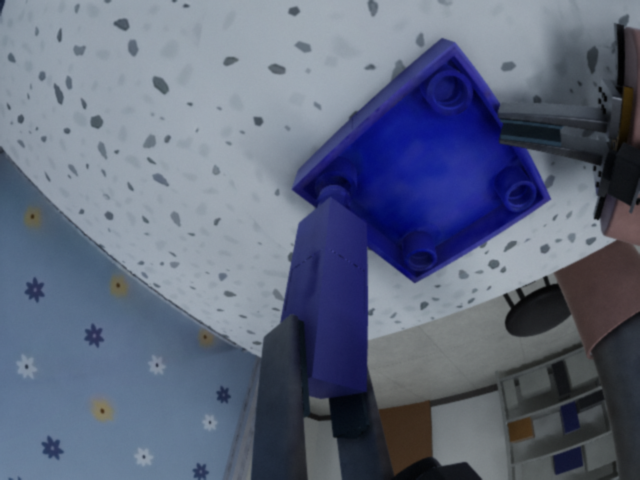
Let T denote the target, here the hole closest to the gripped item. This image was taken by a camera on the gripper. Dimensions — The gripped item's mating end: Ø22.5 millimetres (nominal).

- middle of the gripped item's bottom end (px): (334, 196)
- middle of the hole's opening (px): (335, 189)
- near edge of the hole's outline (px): (337, 175)
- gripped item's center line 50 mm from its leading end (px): (329, 254)
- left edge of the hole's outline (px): (319, 187)
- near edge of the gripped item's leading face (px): (335, 184)
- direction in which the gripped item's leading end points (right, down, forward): [0.09, -0.74, 0.66]
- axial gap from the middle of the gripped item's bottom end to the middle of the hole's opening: 29 mm
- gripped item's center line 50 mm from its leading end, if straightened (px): (328, 248)
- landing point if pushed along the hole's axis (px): (336, 174)

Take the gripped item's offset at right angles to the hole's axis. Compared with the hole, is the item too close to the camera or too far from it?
Too close

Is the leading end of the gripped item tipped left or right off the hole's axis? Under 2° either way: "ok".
ok

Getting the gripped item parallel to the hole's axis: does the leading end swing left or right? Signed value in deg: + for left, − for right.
-1

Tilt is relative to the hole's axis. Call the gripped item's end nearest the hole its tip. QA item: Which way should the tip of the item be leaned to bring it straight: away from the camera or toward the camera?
The tip should be leaned 5° away from the camera.

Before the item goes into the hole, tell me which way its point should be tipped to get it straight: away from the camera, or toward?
Away
